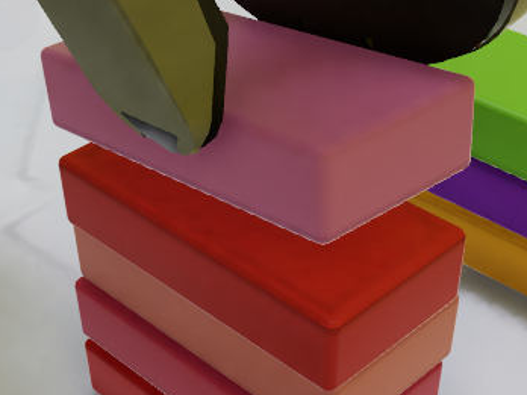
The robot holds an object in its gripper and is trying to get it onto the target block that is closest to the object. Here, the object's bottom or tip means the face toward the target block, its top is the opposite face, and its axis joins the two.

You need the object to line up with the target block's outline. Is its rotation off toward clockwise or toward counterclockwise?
It's off toward clockwise.
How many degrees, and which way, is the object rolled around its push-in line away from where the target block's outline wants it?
2° clockwise.
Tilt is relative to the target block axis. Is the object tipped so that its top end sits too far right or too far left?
left
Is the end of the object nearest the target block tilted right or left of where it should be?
right
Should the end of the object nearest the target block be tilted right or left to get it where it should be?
left
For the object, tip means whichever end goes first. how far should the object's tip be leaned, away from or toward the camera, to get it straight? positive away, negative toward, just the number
+8°
